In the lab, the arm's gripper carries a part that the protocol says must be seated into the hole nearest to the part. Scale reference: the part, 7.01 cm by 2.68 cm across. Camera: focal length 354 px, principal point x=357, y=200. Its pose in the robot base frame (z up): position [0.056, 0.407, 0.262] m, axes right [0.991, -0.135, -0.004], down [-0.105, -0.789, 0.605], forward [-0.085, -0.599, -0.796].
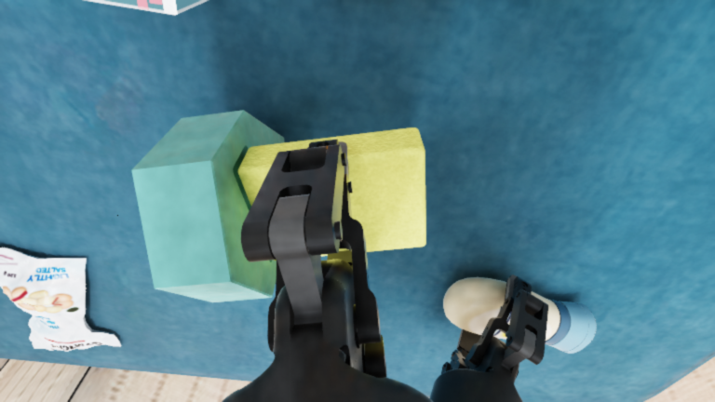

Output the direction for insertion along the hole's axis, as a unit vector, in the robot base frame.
[-1.00, 0.00, 0.00]
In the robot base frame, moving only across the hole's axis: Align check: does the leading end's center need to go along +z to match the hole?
No
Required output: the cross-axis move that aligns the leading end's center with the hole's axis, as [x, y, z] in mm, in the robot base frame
[0.0, -1.2, -2.0]
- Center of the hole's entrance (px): x=259, y=206
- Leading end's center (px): x=260, y=207
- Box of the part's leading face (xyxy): [235, 146, 279, 262]
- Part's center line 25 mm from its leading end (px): x=300, y=202
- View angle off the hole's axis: 70°
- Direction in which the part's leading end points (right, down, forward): [-0.99, 0.10, 0.07]
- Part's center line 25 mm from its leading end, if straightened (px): x=300, y=202
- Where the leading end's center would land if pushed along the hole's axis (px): x=257, y=207
